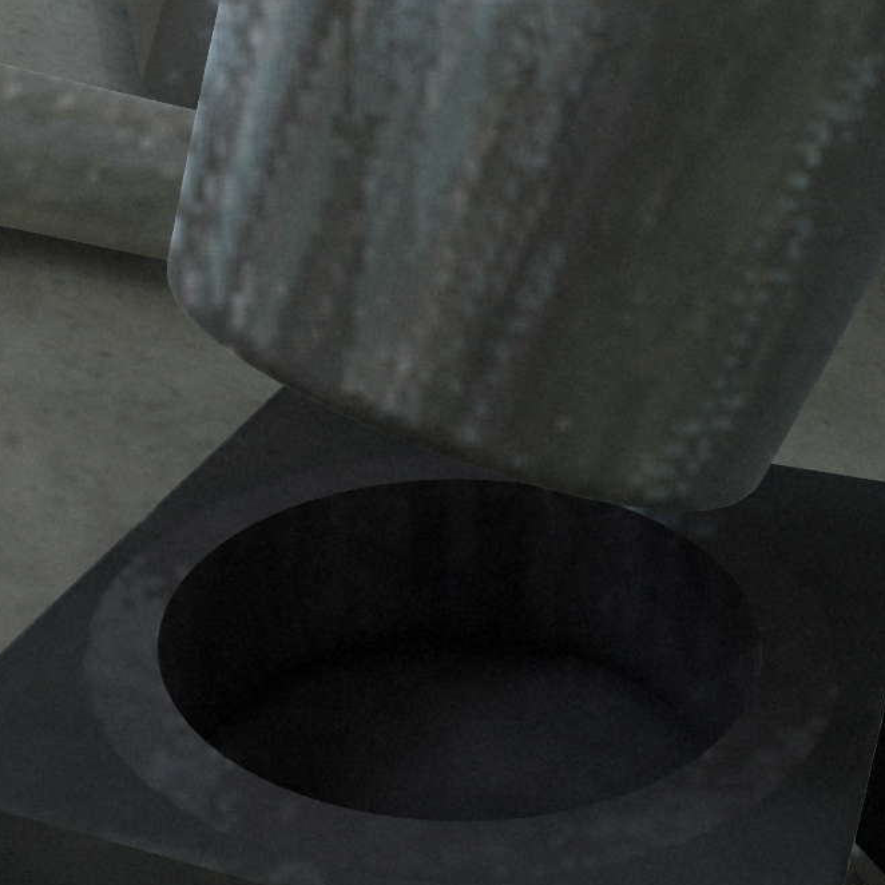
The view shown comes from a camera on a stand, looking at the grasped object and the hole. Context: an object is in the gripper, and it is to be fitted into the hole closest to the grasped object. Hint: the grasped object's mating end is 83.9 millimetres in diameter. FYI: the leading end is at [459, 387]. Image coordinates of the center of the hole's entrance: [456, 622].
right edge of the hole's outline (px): [758, 625]
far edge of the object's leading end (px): [442, 324]
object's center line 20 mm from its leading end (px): [514, 236]
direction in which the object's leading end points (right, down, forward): [-0.32, 0.86, 0.40]
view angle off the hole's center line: 56°
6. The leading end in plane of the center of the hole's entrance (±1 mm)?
no
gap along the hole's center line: 36.4 mm
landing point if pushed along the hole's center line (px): [457, 619]
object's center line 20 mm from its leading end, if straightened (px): [461, 235]
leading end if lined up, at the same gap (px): [459, 389]
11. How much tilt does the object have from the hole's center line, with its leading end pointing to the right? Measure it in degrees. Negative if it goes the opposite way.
-20
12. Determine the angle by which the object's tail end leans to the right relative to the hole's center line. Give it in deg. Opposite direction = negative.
20
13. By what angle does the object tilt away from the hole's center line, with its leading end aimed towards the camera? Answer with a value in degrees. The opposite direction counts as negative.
12
